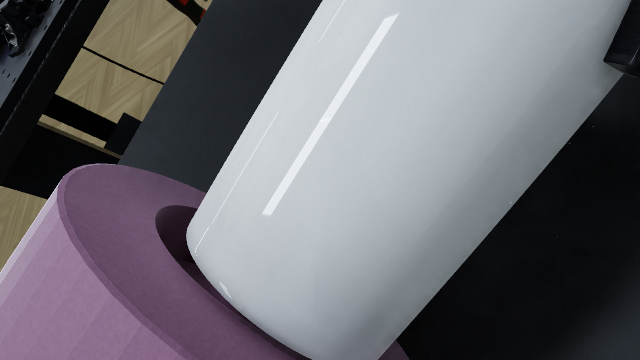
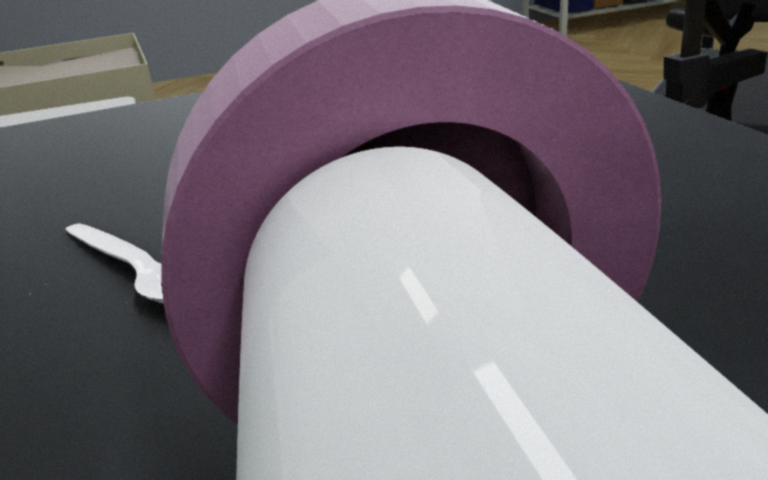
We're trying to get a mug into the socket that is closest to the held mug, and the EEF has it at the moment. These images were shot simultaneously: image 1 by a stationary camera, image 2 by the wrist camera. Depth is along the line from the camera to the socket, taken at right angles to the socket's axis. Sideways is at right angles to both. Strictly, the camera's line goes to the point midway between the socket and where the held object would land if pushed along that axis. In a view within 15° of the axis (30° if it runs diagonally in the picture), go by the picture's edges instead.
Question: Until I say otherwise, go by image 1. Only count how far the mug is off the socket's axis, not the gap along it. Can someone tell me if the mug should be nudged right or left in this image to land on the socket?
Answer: It should be nudged left.
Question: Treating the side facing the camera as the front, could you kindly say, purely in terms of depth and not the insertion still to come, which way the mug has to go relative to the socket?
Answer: Toward the back
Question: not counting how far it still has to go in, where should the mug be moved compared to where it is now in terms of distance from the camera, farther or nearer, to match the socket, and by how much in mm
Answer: farther, 9 mm
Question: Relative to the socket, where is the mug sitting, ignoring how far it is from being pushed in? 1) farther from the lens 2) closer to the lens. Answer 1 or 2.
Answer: 2
